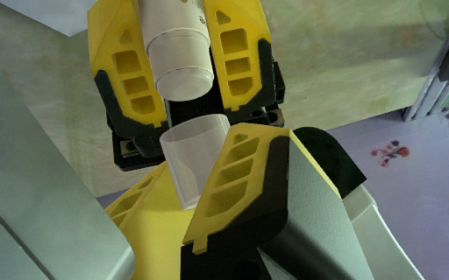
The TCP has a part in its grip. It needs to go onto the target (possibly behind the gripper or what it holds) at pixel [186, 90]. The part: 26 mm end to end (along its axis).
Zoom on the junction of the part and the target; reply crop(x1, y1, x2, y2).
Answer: crop(120, 50, 290, 220)
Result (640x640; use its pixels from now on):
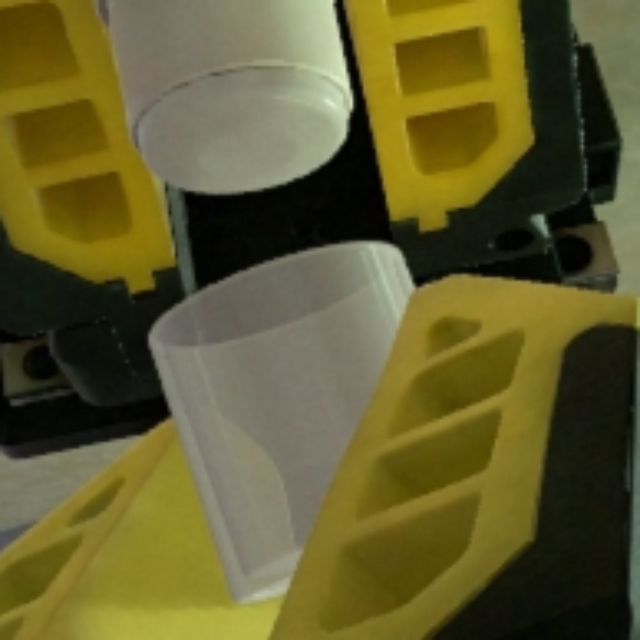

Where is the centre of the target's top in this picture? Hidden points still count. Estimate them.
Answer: x=249, y=154

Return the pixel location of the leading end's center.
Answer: x=275, y=296

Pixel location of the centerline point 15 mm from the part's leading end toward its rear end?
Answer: x=327, y=443

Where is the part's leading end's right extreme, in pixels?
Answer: x=400, y=253

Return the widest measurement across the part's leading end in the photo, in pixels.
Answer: 268 px

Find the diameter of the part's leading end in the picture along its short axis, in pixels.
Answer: 67 px

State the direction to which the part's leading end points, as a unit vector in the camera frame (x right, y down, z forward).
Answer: [-0.34, -0.92, 0.20]

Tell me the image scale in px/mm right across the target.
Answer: 10.2

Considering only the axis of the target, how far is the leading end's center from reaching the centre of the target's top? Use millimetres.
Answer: 15 mm

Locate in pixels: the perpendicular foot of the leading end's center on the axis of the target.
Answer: x=278, y=295

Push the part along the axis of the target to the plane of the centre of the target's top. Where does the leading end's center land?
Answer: x=246, y=156

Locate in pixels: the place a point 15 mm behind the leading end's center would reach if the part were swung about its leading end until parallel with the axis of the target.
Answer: x=305, y=445

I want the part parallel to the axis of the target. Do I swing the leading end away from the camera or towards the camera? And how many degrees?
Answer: away, 6.8 degrees

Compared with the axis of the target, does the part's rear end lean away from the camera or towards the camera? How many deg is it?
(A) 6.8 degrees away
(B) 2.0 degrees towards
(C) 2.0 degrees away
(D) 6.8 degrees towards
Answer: A

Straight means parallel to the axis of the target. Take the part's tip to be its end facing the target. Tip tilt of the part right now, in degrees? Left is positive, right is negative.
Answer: +7.9°

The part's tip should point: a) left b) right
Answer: b
